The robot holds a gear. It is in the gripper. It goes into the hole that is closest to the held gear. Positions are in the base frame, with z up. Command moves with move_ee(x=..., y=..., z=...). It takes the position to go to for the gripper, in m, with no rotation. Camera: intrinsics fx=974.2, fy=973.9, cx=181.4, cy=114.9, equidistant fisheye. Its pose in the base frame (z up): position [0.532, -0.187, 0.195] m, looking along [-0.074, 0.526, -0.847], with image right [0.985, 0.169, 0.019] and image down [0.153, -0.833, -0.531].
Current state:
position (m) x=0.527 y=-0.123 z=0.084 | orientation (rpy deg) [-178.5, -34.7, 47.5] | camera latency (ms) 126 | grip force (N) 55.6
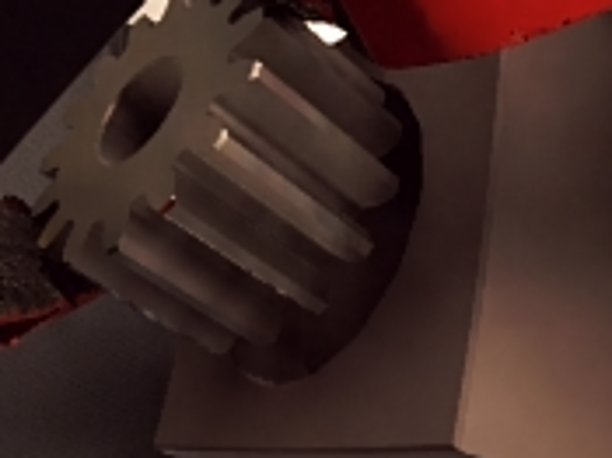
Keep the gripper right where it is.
move_ee(x=0.527, y=-0.123, z=0.084)
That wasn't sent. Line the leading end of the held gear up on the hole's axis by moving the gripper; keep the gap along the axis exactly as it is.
move_ee(x=0.527, y=-0.123, z=0.084)
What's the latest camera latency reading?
126 ms
